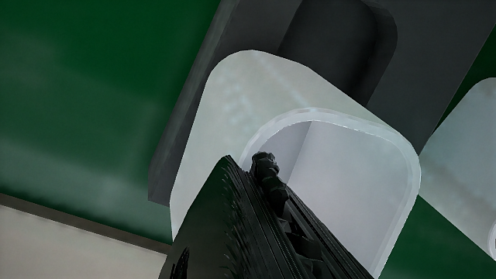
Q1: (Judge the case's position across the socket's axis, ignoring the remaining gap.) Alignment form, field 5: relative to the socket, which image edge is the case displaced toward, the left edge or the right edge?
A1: Left edge

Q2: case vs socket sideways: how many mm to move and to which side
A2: 20.9 mm, right

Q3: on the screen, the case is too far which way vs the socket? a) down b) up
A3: a

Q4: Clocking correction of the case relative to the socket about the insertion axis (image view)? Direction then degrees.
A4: CW 7 deg

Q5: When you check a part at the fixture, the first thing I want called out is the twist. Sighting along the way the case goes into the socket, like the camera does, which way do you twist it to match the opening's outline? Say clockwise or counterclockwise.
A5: clockwise

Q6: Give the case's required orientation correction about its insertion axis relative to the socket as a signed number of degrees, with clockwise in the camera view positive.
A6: 7°
